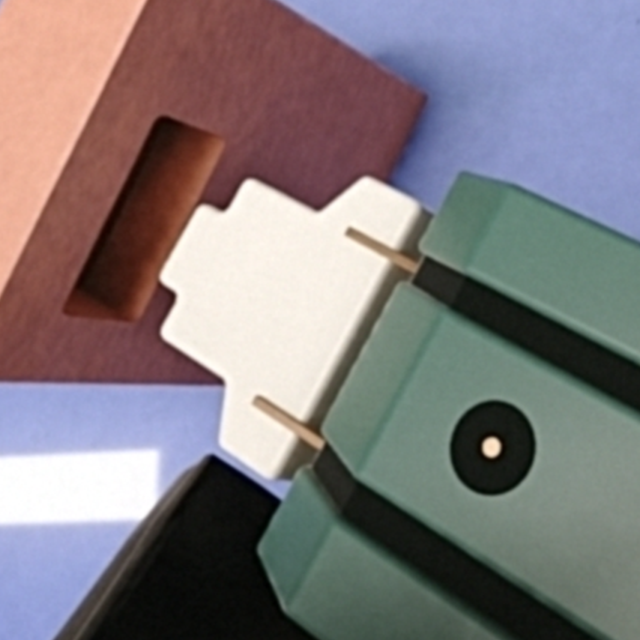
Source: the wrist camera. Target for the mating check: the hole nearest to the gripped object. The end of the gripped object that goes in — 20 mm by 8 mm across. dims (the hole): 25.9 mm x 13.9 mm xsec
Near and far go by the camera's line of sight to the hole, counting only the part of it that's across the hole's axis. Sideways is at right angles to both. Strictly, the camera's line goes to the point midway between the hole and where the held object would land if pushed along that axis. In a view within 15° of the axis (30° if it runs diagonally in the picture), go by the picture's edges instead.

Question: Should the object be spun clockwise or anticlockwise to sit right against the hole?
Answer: anticlockwise

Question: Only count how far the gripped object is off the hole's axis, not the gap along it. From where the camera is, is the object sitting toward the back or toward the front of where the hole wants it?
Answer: front

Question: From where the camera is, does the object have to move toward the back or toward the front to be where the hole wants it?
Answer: back

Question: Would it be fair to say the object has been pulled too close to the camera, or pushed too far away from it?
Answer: pulled

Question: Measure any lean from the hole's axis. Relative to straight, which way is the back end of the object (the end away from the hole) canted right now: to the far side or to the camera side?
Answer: Camera side

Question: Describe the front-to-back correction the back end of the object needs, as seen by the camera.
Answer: Leaning away from the camera
